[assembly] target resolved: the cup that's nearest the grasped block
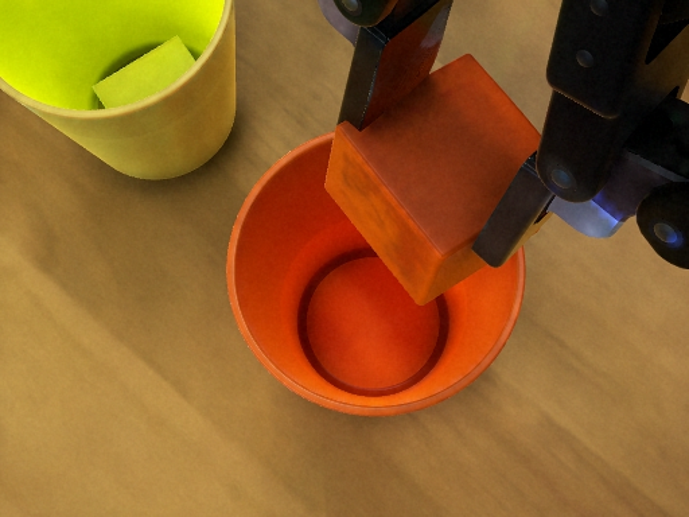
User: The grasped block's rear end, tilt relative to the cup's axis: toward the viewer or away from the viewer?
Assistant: away

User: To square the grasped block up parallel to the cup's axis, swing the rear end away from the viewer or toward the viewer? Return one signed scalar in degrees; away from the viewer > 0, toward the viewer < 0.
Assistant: -11

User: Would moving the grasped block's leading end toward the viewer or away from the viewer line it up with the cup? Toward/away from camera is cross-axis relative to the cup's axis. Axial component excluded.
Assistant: toward

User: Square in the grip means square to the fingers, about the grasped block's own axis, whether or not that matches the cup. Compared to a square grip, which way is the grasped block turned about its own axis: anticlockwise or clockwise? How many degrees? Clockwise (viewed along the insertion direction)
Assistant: 10° clockwise

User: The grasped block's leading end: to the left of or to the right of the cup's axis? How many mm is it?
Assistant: 11.7 mm right

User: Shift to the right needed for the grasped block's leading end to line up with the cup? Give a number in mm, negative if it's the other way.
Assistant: -11.7

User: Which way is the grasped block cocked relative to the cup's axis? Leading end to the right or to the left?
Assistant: left

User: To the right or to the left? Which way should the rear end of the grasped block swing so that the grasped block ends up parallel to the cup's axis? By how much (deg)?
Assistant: 7° left

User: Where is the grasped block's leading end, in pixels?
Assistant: (431, 209)

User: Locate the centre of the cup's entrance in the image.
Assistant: (375, 265)

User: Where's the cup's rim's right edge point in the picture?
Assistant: (516, 283)

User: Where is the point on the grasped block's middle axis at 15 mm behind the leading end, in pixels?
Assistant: (444, 178)

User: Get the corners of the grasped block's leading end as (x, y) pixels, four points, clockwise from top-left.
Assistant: (322, 187), (441, 116), (539, 231), (419, 311)

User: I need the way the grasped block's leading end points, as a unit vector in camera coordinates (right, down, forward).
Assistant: [-0.12, 0.41, 0.91]

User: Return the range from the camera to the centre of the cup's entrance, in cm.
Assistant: 24.2 cm

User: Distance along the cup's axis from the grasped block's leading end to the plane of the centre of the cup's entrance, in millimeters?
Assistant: Unclear from nearly end-on: roughly 10 to 36 mm. A look from the side would settle it.

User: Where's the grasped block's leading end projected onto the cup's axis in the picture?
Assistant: (376, 239)

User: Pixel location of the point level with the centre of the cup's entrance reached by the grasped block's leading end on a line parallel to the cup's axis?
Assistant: (425, 237)
